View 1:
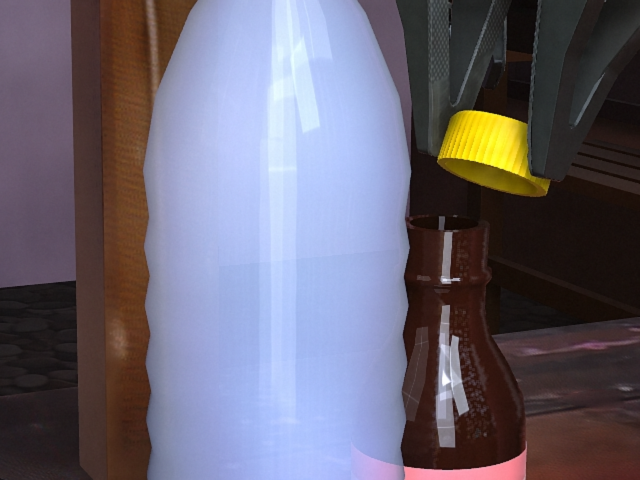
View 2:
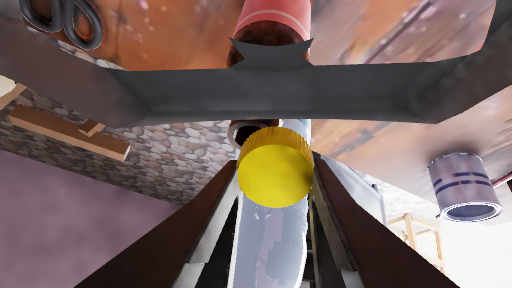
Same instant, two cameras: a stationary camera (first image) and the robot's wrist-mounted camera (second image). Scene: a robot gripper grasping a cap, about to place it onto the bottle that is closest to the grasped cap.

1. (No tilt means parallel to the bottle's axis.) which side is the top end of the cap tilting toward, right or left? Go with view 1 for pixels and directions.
right
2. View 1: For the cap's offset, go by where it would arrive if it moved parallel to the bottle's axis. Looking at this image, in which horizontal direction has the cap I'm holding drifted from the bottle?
To the right.
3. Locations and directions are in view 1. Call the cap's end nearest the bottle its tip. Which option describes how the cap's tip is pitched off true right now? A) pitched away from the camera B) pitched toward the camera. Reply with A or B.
B
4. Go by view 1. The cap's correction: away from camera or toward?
Away from the camera.
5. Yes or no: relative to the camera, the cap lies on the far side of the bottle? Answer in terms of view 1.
No
